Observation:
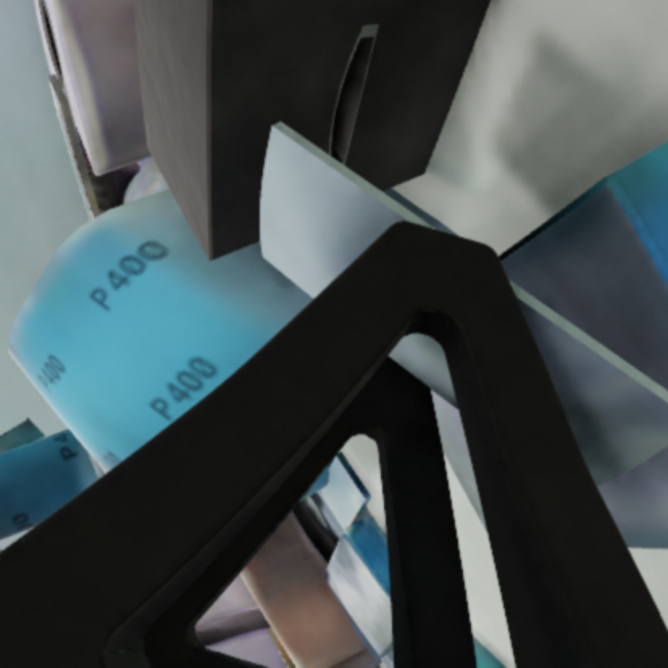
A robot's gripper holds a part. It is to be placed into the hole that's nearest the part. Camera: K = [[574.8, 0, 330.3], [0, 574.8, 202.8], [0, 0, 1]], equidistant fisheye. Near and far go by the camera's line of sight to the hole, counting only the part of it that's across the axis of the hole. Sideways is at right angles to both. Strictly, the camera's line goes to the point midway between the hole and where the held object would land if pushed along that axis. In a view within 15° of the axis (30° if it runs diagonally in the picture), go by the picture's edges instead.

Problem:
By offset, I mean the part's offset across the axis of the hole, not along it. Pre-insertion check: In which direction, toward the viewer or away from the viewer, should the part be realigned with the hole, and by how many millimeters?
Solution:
Away from the viewer, 14.6 mm

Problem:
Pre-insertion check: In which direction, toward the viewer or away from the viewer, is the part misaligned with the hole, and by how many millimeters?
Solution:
Toward the viewer, 14.6 mm

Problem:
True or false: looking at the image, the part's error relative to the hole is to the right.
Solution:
False

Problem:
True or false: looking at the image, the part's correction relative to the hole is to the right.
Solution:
True

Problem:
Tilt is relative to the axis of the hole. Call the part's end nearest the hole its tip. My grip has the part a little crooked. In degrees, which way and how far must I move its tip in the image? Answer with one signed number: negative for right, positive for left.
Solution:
-16°

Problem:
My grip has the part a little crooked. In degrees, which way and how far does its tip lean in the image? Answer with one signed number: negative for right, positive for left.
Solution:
16°

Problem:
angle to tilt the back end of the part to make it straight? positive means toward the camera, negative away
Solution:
+8°
